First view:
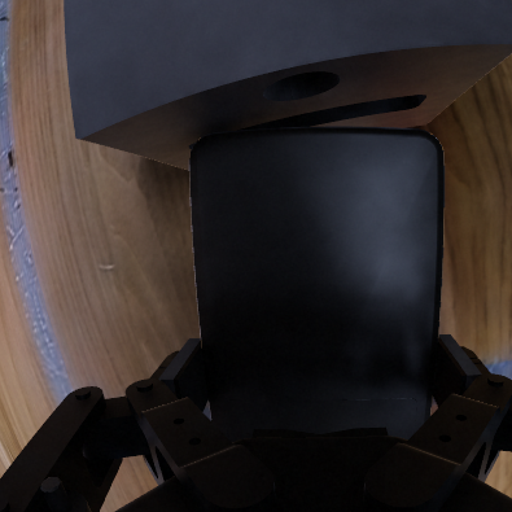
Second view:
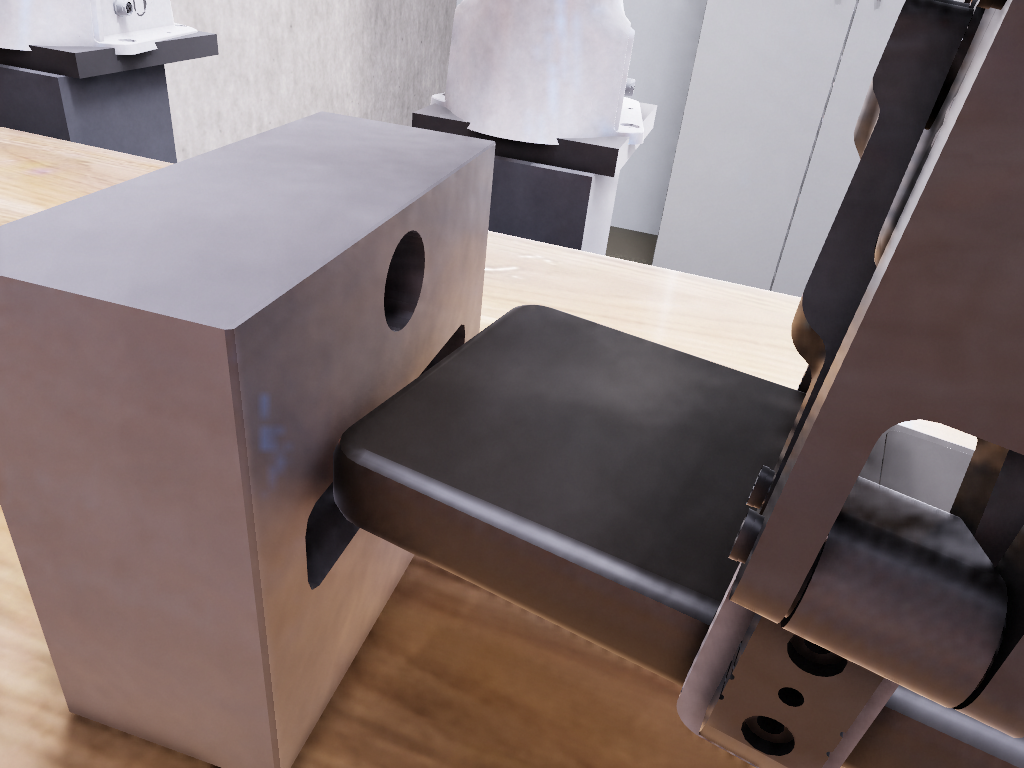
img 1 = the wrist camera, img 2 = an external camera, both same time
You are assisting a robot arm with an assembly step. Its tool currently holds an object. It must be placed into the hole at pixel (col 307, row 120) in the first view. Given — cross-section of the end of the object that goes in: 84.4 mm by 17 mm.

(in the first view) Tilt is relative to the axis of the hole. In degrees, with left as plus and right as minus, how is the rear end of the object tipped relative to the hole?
+11°
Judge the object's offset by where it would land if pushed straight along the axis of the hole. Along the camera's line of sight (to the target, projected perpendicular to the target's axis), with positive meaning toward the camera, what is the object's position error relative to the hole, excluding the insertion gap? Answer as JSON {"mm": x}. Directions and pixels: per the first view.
{"mm": 14.8}
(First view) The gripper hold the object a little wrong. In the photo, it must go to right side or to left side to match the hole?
Left side
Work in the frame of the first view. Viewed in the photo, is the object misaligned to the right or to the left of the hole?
Right
